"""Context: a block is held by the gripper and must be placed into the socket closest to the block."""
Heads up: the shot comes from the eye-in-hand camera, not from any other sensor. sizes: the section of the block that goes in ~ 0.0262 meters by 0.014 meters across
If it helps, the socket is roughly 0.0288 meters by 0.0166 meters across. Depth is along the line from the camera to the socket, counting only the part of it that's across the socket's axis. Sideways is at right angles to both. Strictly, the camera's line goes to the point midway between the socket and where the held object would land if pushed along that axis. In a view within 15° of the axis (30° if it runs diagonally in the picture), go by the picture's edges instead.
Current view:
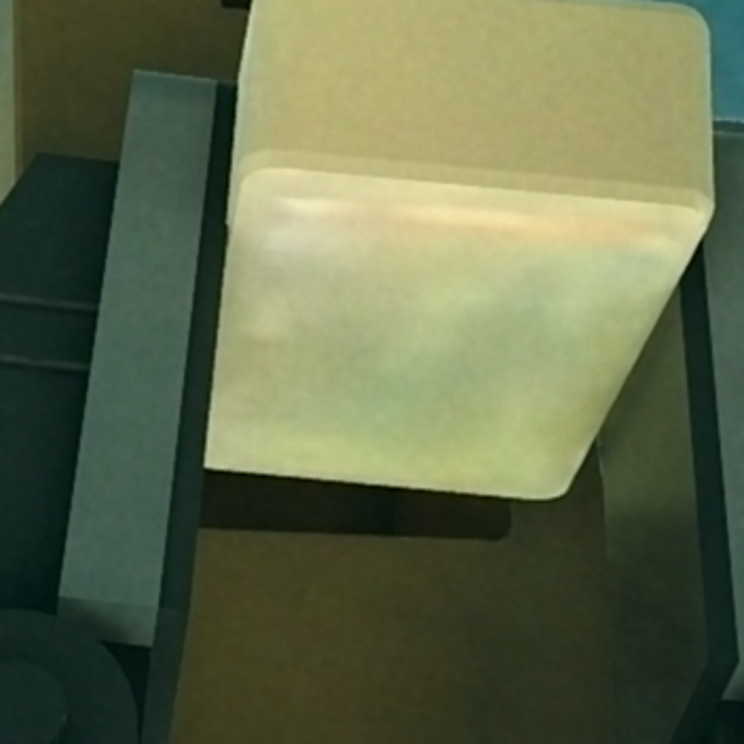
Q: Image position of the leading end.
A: x=374, y=399

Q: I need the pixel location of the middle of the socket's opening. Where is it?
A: x=324, y=432

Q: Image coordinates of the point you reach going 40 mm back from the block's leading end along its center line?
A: x=467, y=102

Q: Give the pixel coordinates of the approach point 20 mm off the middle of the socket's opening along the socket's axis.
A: x=404, y=309

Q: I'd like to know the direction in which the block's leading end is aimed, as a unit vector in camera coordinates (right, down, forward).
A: [-0.10, 0.57, 0.82]

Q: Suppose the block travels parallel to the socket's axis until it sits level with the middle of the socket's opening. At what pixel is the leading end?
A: x=295, y=517

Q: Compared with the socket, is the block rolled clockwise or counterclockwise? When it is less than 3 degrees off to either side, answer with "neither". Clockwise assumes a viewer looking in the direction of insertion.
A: clockwise

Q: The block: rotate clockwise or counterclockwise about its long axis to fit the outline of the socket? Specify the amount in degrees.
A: counterclockwise, 8 degrees

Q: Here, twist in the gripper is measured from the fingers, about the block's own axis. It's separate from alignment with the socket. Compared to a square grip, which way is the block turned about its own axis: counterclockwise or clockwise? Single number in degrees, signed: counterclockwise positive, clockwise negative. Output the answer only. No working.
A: 0

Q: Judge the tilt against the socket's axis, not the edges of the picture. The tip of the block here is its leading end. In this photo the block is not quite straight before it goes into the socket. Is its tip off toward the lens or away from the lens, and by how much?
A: Away from the lens, 7°

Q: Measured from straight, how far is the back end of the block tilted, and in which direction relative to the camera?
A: 7°, toward the camera

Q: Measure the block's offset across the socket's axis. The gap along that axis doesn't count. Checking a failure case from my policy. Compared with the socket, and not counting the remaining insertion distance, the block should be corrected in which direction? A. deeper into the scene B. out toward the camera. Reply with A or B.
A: A
